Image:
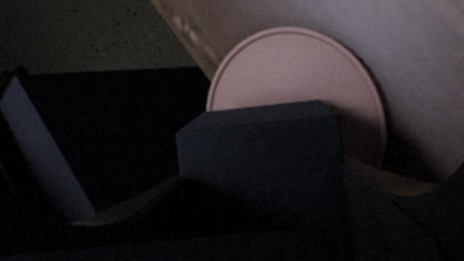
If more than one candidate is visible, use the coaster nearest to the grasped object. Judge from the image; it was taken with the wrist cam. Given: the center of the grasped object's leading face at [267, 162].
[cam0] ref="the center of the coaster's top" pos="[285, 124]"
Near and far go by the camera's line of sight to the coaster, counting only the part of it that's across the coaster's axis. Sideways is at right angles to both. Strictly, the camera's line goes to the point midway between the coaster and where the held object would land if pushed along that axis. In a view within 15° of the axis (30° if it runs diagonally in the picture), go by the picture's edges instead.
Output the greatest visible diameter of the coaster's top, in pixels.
188
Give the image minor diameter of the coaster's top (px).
166
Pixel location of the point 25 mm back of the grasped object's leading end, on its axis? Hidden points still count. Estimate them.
[266, 179]
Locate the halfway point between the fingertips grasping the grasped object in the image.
[262, 166]
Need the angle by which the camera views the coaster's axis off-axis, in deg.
27
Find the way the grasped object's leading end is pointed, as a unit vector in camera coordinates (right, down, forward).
[0.04, 0.00, 1.00]
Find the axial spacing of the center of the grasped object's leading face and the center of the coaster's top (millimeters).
16
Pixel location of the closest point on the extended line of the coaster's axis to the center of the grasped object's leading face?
[270, 129]
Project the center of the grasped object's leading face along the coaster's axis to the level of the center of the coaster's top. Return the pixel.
[282, 154]
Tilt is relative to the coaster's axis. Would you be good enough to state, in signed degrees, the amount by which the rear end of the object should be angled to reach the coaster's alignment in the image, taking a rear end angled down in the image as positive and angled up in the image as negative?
-11°
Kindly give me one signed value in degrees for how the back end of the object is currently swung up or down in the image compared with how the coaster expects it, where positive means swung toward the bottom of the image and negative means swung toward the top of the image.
+11°
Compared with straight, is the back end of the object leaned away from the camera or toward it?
Toward the camera
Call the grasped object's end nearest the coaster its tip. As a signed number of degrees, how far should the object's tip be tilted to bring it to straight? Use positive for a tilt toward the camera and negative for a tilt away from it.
+25°
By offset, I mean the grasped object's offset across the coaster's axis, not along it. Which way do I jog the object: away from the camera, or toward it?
toward
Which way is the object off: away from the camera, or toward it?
away
